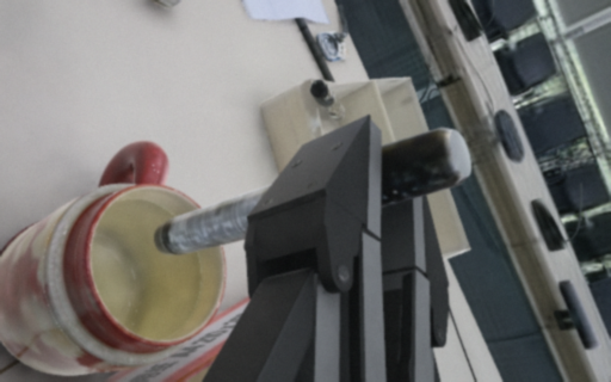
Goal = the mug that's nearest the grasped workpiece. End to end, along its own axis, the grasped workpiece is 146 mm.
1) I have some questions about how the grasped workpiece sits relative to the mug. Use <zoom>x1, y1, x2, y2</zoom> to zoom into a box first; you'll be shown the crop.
<zoom>0, 72, 310, 382</zoom>
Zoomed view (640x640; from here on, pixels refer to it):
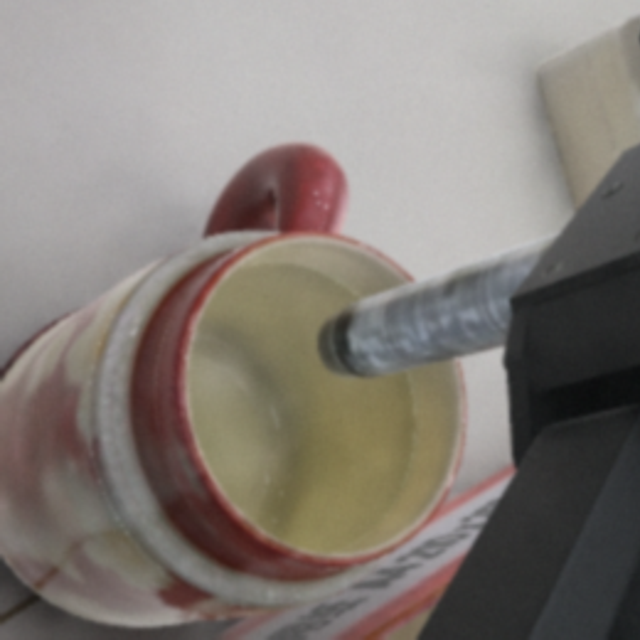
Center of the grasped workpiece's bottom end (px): x=344, y=346
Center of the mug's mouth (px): x=343, y=389
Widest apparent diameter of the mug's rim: 318 px
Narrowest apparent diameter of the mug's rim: 266 px
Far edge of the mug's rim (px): x=450, y=344
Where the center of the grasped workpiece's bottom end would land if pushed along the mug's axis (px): x=333, y=350
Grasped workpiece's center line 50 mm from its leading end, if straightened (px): x=493, y=284
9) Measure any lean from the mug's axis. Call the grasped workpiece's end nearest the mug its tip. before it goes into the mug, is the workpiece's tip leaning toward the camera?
no
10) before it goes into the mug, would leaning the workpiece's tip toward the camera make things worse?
no
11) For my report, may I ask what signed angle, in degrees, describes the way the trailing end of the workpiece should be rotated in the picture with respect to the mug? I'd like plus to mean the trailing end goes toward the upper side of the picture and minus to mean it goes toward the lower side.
+4°
